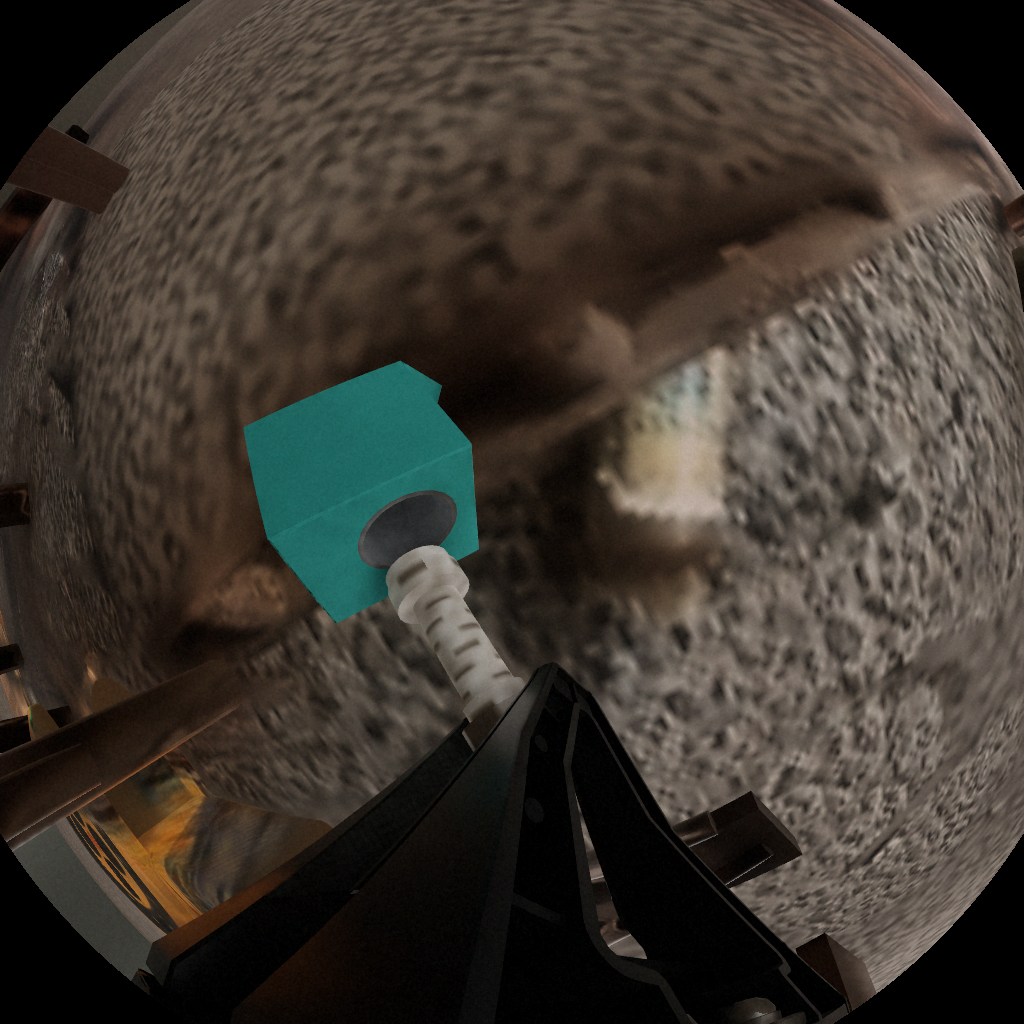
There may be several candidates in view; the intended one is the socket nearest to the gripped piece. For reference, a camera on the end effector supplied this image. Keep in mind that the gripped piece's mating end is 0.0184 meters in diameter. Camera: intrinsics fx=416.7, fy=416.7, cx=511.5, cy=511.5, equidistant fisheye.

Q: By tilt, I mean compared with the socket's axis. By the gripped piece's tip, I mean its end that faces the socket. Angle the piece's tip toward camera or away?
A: toward
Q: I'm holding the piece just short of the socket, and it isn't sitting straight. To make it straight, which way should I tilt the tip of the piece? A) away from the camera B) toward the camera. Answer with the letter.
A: B
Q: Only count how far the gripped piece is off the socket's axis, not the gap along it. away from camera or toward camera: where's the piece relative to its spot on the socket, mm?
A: away from camera, 8.6 mm
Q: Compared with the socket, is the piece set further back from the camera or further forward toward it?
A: Further back
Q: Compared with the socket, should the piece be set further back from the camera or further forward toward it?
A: Further forward
